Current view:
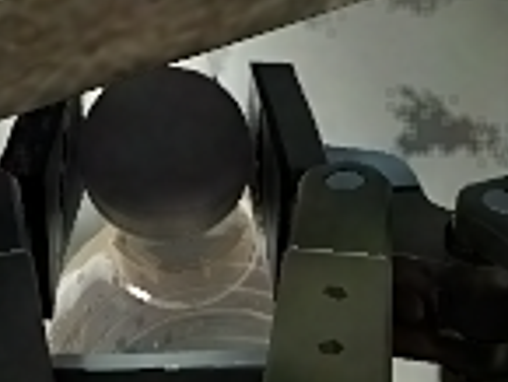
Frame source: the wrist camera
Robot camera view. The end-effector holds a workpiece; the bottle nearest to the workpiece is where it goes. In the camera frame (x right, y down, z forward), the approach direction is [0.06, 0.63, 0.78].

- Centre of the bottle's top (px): [178, 211]
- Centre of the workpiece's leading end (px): [165, 163]
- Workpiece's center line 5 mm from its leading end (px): [165, 150]
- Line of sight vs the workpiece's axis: 22°
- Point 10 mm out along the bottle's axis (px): [172, 175]
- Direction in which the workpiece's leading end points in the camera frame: [-0.03, 0.43, 0.90]
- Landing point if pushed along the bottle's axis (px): [172, 197]
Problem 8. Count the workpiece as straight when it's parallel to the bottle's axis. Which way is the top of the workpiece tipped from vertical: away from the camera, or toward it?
toward
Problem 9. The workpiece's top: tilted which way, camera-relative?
Toward the camera.
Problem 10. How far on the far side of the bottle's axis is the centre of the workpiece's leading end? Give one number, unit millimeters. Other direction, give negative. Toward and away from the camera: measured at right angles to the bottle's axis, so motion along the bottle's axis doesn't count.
3
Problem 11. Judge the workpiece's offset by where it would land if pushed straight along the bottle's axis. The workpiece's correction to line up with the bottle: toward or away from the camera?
Toward
